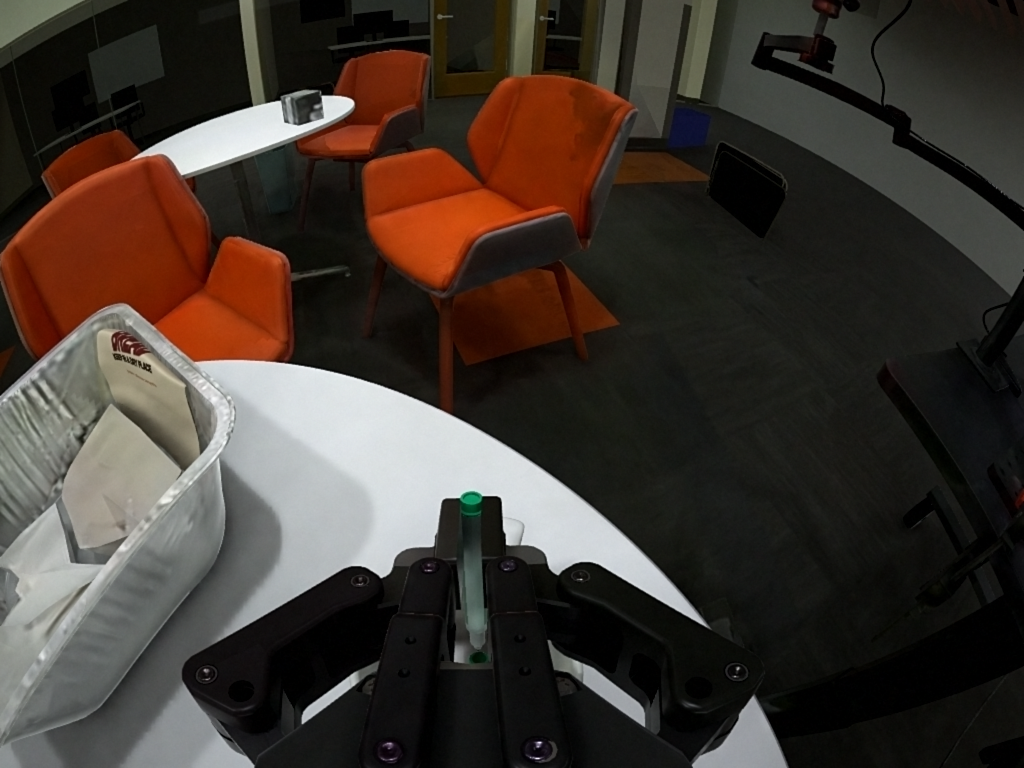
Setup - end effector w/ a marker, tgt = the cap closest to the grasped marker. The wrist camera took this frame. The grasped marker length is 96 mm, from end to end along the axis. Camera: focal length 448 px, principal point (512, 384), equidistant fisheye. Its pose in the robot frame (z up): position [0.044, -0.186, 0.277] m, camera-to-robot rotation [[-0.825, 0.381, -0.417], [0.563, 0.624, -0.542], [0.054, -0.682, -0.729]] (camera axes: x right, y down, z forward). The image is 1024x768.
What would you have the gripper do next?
Swing the marker's back end 8° further from the camera, pivoting on its leading end. Shift the marker 2.2 mm nearer to the camera. Then push it straight in.
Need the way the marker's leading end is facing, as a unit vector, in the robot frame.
[0.21, 0.36, -0.91]
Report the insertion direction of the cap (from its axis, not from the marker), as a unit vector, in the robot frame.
[0.27, 0.46, -0.84]
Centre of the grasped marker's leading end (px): (478, 650)
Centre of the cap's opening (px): (479, 658)
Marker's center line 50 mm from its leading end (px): (474, 585)
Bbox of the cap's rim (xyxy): [471, 653, 486, 664]
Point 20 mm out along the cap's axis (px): (477, 631)
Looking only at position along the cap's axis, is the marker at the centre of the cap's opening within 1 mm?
No
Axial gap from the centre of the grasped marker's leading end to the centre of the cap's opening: 4.0 mm
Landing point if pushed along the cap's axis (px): (478, 655)
